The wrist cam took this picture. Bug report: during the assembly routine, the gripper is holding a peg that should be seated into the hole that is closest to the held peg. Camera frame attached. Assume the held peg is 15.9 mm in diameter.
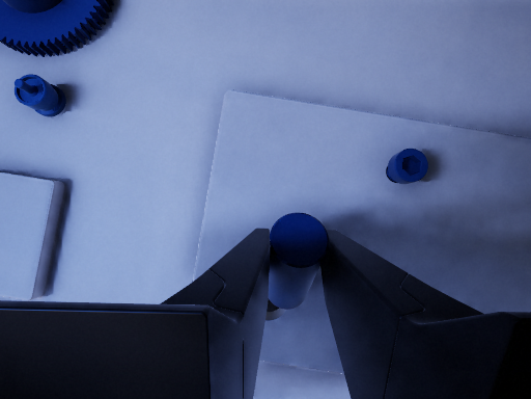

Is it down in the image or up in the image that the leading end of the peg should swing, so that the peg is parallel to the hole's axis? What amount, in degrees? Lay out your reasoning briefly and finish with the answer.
Leading end at (286, 288)
30 mm back along its center line: (293, 262)
If it were straight, that would be at (293, 305)
The difference has a component of 41.9 px up in the image
At about 3.32 px/mm, that's 41.9 / 3.32 = 12.6 mm
Its tail end leans asin(12.6 / 30) = 25° that way, so its leading end points down in the image
Answer: 25° up

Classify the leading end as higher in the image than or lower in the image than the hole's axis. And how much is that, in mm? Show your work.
Leading end at (286, 288), hole at (268, 298)
Gap along the axis ≈ 6.3 mm
Pushed straight in, it lands at (285, 285)
Its miss has a component of 13.1 px up in the image
Scale that way ≈ 2.56 px/mm
Offset = 13.1 / 2.56 = 5.1 mm
Answer: 5.1 mm higher
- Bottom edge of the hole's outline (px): (268, 320)
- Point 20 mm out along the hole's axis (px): (269, 310)
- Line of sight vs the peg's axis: 16°
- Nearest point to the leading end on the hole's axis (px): (268, 302)
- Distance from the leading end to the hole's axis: 8.5 mm
